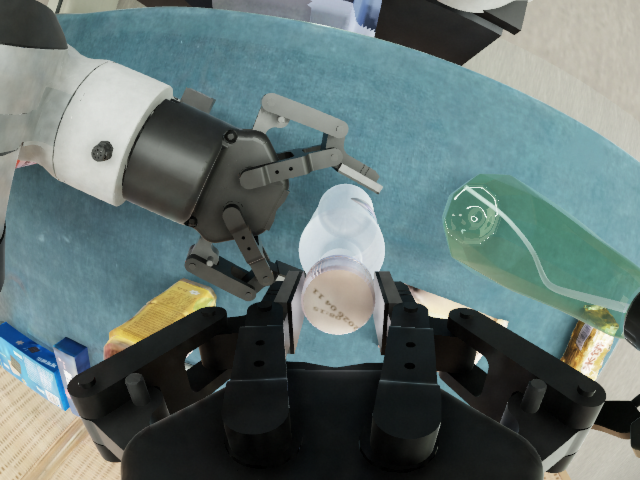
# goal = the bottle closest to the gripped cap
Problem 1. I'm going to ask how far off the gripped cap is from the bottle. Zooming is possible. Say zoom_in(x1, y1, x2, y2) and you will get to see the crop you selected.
zoom_in(280, 210, 400, 330)
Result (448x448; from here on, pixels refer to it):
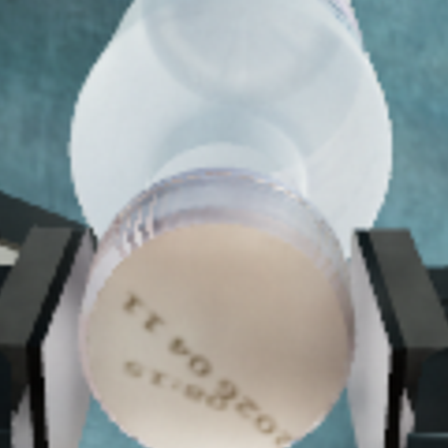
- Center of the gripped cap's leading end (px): [219, 293]
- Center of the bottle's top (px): [223, 224]
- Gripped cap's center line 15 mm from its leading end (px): [218, 335]
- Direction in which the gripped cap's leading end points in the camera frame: [0.06, -0.18, 0.98]
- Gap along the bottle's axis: 28 mm
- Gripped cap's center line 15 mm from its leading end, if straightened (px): [215, 343]
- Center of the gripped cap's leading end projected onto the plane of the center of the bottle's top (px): [225, 221]
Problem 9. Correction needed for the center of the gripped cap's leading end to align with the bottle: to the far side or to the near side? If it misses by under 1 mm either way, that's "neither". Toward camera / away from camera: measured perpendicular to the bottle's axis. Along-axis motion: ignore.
neither
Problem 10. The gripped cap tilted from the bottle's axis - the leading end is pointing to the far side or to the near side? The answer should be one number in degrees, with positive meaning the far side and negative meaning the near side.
4
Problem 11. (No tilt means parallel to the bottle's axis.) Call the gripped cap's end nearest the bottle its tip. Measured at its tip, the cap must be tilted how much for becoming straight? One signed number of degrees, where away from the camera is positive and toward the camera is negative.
-4°
